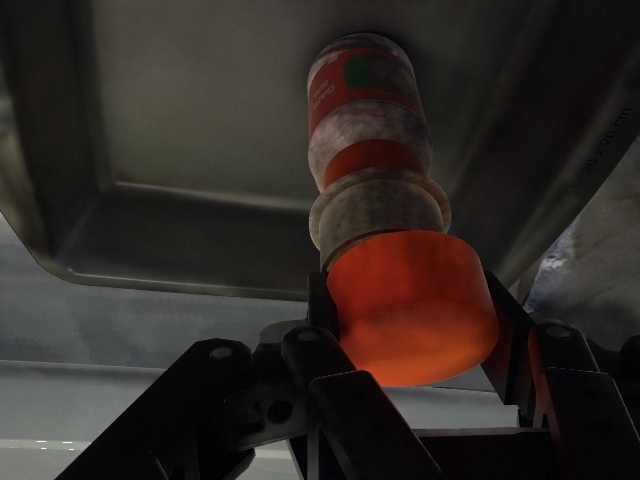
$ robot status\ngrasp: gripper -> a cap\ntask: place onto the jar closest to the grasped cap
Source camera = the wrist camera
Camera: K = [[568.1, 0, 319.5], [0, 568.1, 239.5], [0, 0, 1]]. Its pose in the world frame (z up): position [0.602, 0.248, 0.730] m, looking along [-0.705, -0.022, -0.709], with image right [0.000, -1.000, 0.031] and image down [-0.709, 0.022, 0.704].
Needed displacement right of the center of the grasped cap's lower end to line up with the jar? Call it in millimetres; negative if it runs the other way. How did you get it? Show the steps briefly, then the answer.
Leading end at (402, 279), jar at (387, 276)
Gap along the axis ≈ 3.4 mm
Pushed straight on, it lands at (401, 270)
Its miss has a component of 14.8 px right
Scale that way ≈ 3.49 px/mm
Offset = 14.8 / 3.49 = 4.2 mm
Answer: -4.2

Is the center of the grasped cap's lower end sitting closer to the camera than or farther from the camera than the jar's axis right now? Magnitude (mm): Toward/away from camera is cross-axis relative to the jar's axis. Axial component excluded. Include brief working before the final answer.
Leading end at (402, 279), jar at (387, 276)
Gap along the axis ≈ 3.4 mm
Pushed straight on, it lands at (401, 270)
Its miss has a component of 4.0 px closer to the camera
Scale that way ≈ 2.28 px/mm
Offset = 4.0 / 2.28 = 1.8 mm
Answer: Closer, 1.8 mm

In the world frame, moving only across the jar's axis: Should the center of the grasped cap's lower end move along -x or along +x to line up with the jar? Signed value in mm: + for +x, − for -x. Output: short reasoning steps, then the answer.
Move right ≈ -4.3 mm, along [0.20, -0.98, 0.00]
Move farther from the camera ≈ 1.7 mm, along [-0.98, -0.20, 0.00]
x: -4.3 × 0.2 + 1.7 × -0.98 = -2.5 mm
Answer: -2.5

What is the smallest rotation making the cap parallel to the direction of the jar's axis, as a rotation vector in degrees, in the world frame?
[-2, 5, 0]

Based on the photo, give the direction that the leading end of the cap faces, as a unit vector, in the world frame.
[0.10, 0.03, -1.00]

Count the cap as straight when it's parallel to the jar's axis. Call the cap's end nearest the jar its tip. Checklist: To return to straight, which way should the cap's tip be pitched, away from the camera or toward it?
The tip should be pitched 6° away from the camera.
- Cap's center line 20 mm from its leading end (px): (414, 342)
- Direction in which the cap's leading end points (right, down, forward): [-0.06, -0.77, 0.64]
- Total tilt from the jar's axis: 6°
